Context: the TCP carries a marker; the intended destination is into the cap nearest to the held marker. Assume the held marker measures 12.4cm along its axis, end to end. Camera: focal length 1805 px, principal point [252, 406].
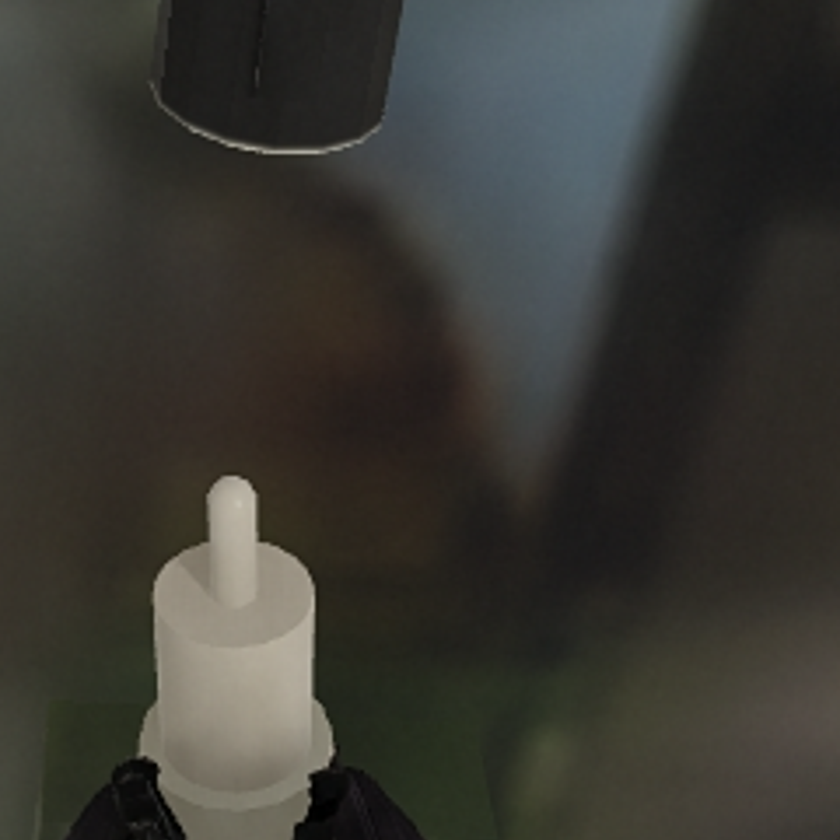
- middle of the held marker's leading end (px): [231, 481]
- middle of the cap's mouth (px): [267, 100]
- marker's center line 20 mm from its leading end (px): [237, 788]
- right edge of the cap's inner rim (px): [367, 115]
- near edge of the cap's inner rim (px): [260, 147]
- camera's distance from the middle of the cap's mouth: 8.0 cm
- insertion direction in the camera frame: [0.13, -0.80, -0.59]
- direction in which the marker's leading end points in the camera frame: [-0.01, -0.80, -0.60]
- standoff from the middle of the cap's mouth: 13.8 mm
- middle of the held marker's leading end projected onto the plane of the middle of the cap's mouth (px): [273, 211]
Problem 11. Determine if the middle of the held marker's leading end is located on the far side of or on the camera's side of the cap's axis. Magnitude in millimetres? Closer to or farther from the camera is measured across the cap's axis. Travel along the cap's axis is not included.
camera's side, 9.5 mm
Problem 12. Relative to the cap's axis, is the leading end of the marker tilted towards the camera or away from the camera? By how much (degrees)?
towards, 1°
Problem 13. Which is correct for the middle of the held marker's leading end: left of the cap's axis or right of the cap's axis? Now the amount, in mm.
right, 0.9 mm
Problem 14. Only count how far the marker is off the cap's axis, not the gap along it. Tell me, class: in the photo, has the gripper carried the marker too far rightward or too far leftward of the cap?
It has carried it too far rightward.
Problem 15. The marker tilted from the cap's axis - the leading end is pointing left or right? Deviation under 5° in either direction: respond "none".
left
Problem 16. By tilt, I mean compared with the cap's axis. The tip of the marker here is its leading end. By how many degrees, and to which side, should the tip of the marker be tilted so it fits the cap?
8° to the right
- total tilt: 8°
